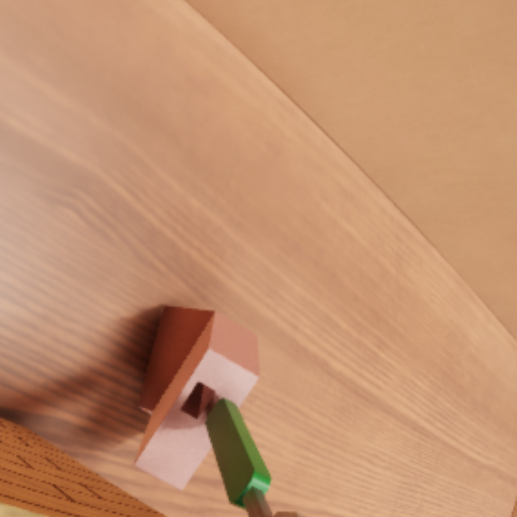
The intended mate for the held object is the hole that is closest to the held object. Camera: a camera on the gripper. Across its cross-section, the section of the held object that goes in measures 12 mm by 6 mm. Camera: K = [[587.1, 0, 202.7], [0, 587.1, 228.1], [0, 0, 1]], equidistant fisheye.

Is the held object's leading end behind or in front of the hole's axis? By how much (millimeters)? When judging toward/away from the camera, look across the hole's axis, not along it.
2.1 mm behind
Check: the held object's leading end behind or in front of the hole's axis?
behind
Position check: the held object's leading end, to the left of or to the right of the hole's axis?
right
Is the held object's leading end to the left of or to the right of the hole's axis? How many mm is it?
8.4 mm right
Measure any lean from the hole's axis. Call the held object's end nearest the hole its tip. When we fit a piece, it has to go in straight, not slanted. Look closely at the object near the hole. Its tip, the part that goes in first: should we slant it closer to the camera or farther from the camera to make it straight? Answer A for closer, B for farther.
A
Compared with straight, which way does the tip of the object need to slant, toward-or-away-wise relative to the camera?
Toward the camera
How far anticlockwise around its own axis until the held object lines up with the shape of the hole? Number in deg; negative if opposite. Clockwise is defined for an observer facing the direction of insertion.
3
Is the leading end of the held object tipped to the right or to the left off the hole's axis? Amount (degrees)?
10 degrees left
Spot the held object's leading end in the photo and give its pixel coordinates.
(219, 411)
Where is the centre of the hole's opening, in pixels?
(197, 400)
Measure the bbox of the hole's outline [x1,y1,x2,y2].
[179, 381, 216, 419]
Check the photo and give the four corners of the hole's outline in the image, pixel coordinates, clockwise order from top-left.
(198, 381), (216, 391), (197, 419), (179, 409)
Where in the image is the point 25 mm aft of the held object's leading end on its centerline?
(230, 439)
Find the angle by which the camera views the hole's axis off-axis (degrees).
24
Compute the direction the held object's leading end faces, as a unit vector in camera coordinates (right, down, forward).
[-0.11, -0.06, 0.99]
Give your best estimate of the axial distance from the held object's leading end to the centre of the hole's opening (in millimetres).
2.5
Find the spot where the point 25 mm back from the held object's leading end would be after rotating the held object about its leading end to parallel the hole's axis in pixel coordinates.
(216, 443)
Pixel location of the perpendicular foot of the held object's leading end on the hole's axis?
(197, 403)
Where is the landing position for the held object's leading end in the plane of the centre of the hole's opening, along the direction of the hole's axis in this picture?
(219, 408)
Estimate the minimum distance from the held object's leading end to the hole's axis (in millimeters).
8.6
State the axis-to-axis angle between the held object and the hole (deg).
11
